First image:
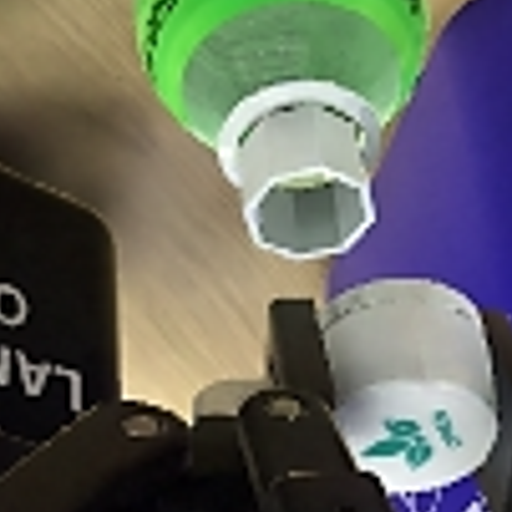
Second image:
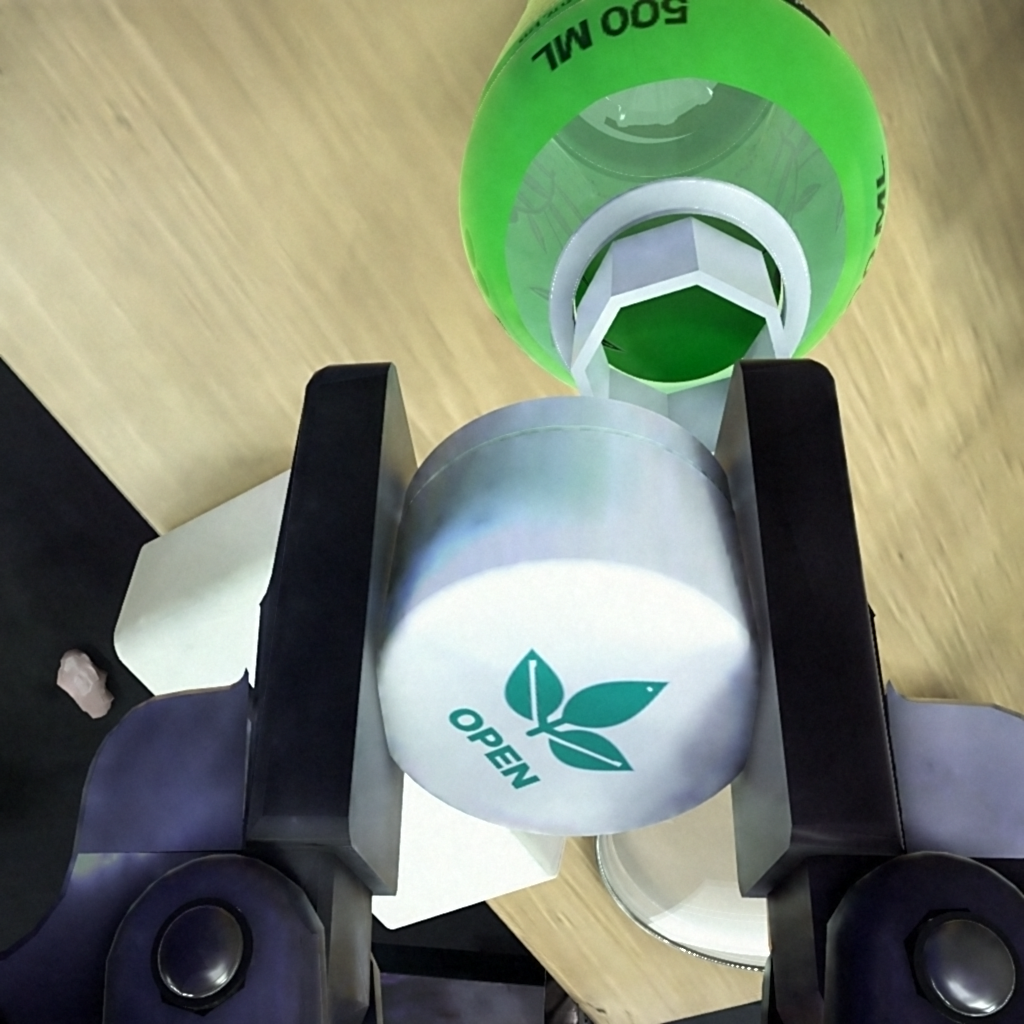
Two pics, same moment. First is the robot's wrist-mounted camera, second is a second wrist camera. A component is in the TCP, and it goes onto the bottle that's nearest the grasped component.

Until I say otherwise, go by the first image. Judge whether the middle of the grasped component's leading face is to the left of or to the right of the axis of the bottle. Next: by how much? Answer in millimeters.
11 mm right
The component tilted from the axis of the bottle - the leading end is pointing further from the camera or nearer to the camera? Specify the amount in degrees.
5 degrees further
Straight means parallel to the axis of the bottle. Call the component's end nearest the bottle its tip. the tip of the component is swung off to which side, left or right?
right
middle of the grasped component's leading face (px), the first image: (393,340)
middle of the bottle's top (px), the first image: (309,215)
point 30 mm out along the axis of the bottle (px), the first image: (326,347)
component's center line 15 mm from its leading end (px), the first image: (402,412)
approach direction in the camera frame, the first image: [-0.05, -0.81, 0.59]
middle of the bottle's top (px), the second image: (683,377)
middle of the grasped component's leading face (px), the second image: (568,537)
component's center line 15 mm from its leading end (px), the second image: (569,662)
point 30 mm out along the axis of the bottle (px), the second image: (698,534)
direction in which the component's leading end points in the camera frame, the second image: [0.04, -0.62, 0.79]
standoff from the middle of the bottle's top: 29 mm
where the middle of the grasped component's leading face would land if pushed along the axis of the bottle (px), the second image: (581,384)
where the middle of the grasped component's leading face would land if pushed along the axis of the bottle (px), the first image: (370,212)
